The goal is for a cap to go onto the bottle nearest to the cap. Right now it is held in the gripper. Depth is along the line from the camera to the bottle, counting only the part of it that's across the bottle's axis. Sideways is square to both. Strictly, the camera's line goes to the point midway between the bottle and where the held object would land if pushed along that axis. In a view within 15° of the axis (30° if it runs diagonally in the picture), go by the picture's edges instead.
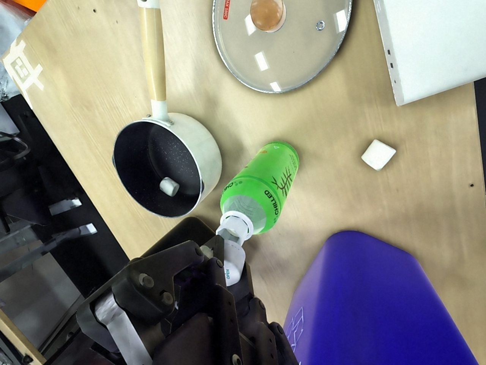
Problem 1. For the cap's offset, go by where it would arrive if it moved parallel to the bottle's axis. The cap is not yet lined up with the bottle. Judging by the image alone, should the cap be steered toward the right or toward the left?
Toward the left
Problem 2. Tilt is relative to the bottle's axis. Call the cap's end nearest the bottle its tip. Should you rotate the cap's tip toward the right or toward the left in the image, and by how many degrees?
Toward the right, 9°
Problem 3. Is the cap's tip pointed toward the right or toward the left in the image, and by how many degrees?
Toward the left, 9°
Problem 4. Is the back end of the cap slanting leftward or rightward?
It slants rightward.
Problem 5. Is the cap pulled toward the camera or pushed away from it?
pushed
